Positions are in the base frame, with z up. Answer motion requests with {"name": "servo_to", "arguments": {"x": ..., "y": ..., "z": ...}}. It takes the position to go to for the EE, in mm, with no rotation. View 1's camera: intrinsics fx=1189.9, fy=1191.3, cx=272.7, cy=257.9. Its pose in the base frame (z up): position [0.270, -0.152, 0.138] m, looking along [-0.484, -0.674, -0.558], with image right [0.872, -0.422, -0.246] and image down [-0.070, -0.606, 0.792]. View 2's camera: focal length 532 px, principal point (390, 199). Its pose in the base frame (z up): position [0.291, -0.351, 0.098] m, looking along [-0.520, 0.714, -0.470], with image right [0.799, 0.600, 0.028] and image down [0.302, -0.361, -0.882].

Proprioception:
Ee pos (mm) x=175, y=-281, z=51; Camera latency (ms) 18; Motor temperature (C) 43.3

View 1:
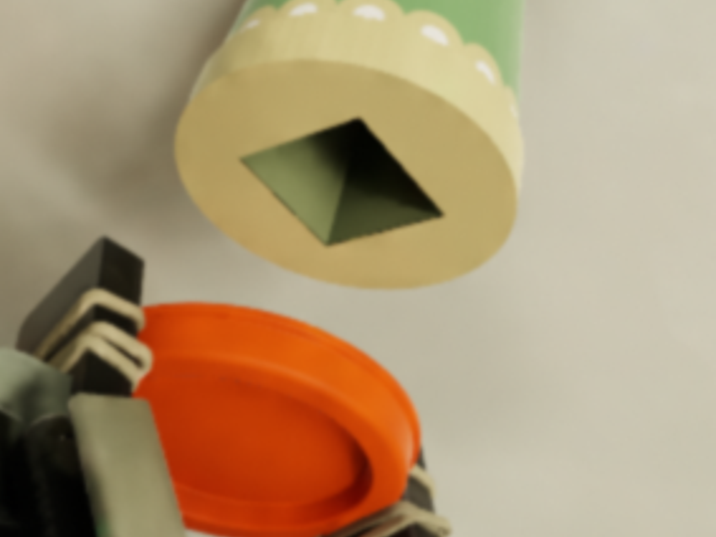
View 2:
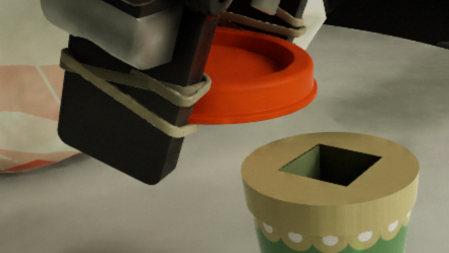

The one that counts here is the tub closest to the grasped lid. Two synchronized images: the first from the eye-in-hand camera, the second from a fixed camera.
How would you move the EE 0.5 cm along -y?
{"name": "servo_to", "arguments": {"x": 175, "y": -286, "z": 51}}
